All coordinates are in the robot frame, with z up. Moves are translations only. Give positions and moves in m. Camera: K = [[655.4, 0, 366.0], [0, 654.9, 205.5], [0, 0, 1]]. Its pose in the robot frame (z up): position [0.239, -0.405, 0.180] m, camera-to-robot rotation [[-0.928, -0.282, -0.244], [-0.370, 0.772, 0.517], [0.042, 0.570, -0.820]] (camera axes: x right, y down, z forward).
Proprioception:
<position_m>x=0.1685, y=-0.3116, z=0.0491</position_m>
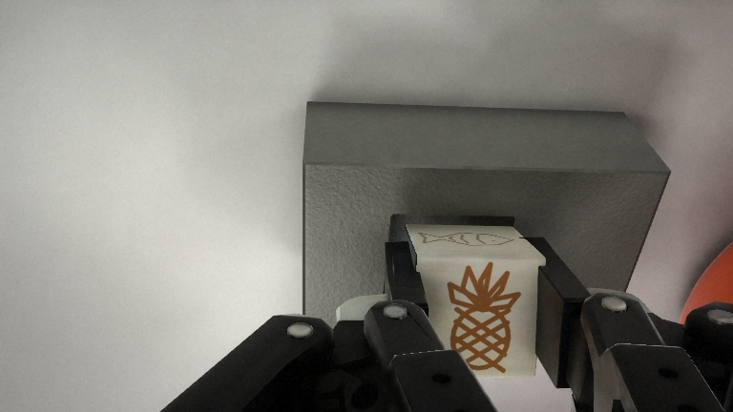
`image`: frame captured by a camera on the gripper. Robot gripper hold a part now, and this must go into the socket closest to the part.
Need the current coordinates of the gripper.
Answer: x=0.1685, y=-0.3116, z=0.0491
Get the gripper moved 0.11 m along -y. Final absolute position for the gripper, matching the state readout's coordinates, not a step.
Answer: x=0.1685, y=-0.4216, z=0.0491
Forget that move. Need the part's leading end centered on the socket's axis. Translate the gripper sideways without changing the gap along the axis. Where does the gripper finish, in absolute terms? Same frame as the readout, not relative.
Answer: x=0.1700, y=-0.3105, z=0.0491
